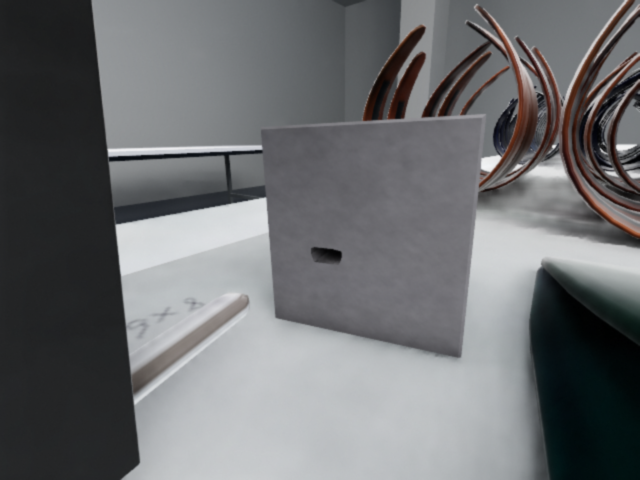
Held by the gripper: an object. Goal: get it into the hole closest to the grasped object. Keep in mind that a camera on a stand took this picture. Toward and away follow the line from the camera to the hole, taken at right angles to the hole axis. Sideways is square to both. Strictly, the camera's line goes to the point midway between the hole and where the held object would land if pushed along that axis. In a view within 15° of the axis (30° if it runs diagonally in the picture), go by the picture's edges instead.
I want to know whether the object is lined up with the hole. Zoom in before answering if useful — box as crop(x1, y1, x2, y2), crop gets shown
crop(70, 130, 400, 460)
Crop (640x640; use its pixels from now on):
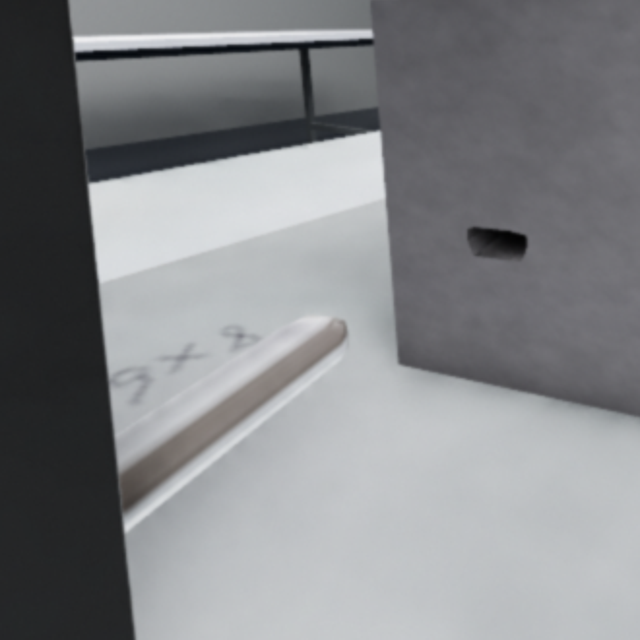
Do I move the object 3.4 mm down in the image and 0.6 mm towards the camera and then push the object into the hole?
Not yet. Swing the object's back end 5.7 degrees towards the camera, pivoting on its leading end. Then make that move, and guide it straight in.
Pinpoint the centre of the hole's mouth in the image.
(496, 244)
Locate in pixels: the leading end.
(328, 330)
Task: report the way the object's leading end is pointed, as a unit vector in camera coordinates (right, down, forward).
[0.47, -0.34, 0.82]
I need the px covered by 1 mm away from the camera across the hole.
6.0
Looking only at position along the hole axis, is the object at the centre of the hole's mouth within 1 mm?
no
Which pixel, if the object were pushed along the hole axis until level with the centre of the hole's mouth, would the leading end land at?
(479, 227)
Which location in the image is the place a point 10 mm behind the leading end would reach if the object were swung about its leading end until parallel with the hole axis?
(253, 382)
